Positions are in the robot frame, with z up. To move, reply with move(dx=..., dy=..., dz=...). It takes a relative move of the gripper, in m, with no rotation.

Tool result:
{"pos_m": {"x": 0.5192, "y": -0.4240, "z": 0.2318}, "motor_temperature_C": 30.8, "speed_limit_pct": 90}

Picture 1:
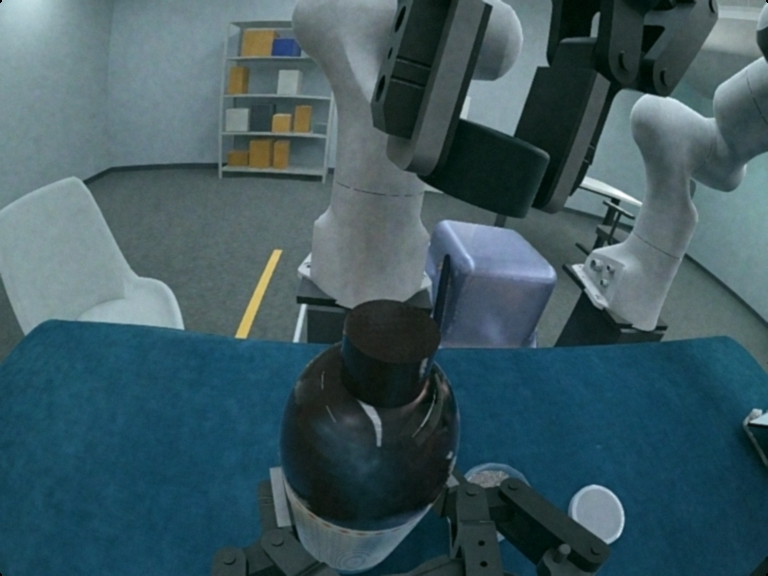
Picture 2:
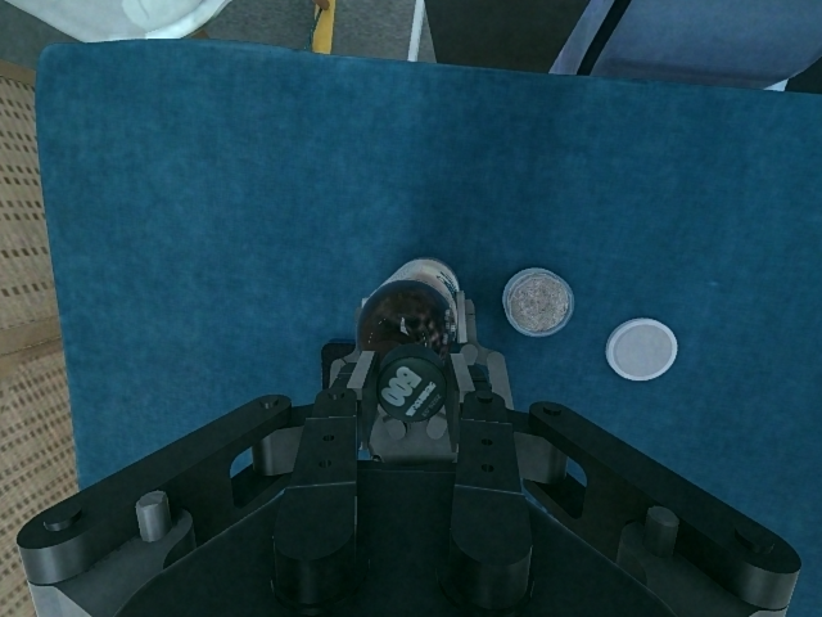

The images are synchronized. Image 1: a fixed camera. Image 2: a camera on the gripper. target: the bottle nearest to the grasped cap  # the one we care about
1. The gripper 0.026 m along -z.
move(dx=0.0000, dy=0.0000, dz=-0.0260)
